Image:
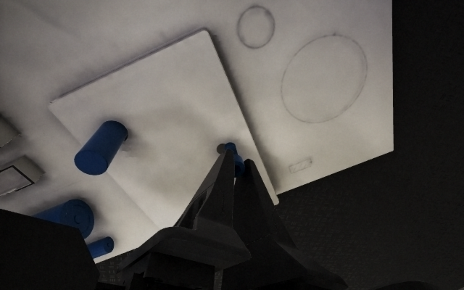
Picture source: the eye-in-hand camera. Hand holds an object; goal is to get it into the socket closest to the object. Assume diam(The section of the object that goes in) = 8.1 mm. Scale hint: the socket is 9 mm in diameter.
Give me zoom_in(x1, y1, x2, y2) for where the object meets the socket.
zoom_in(180, 80, 280, 180)
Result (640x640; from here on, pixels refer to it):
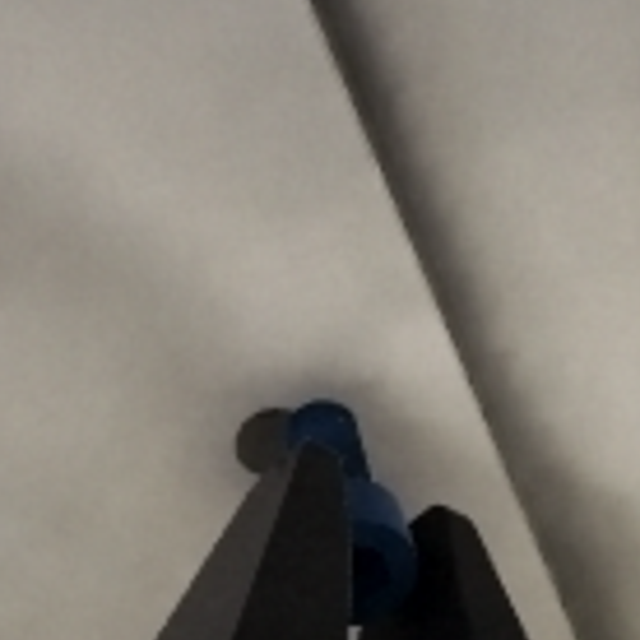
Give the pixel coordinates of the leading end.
(320, 429)
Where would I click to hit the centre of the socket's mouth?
(275, 444)
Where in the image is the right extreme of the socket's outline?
(314, 436)
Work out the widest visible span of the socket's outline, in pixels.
80 px
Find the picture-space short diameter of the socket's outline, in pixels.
67 px
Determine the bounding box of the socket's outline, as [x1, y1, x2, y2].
[235, 410, 314, 477]
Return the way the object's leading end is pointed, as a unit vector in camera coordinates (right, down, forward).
[-0.12, -0.49, 0.86]
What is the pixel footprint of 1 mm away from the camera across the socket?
7.5
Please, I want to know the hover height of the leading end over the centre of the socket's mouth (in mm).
1.3 mm
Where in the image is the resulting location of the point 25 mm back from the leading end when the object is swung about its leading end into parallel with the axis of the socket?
(348, 562)
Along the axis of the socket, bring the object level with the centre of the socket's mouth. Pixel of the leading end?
(319, 423)
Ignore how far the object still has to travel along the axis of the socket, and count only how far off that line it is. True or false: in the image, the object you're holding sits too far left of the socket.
False
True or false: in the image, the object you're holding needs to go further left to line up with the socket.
True
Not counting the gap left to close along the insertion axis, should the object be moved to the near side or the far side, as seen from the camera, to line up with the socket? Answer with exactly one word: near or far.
far
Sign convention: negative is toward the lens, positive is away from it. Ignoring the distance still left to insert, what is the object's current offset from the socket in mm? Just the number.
-1.7
